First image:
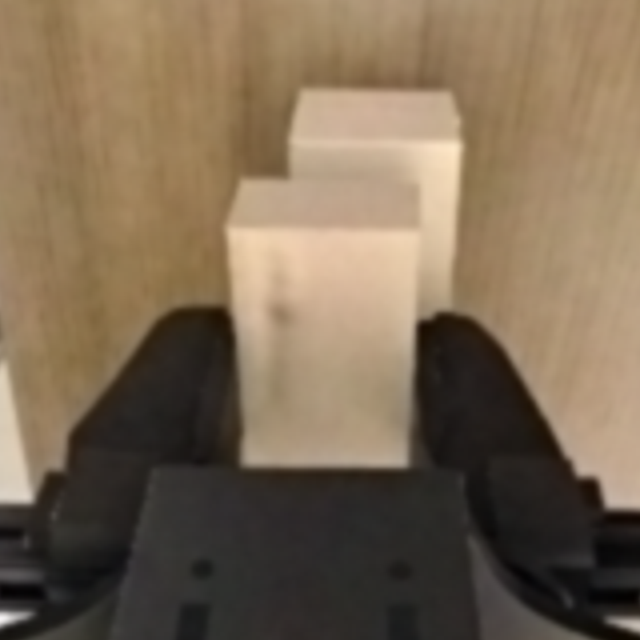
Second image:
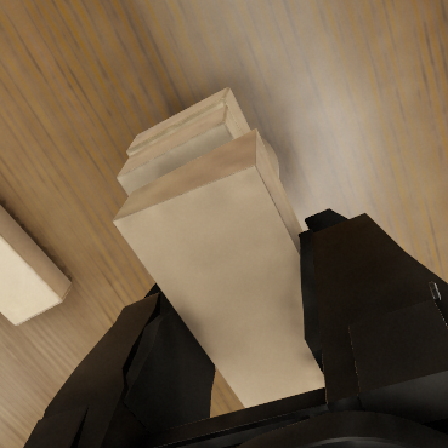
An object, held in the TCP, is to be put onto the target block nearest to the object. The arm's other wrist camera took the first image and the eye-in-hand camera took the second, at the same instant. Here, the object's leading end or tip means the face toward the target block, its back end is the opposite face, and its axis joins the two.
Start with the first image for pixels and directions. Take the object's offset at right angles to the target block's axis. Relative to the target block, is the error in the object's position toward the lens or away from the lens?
Toward the lens

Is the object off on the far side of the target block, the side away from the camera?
No

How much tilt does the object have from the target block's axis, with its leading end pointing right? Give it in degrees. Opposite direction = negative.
0
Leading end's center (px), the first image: [328, 334]
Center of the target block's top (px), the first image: [373, 290]
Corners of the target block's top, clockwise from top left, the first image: [286, 141], [464, 141], [444, 412], [298, 412]
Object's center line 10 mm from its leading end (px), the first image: [326, 371]
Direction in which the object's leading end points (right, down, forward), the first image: [0.00, -0.56, 0.83]
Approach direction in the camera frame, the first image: [0.00, -0.55, 0.83]
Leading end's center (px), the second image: [256, 278]
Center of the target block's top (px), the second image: [228, 253]
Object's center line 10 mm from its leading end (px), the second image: [254, 304]
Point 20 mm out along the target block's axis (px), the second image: [221, 297]
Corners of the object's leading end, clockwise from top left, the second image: [131, 190], [256, 127], [360, 352], [256, 382]
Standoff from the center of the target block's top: 15.6 mm
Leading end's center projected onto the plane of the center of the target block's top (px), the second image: [258, 245]
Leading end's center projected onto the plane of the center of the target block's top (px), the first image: [330, 284]
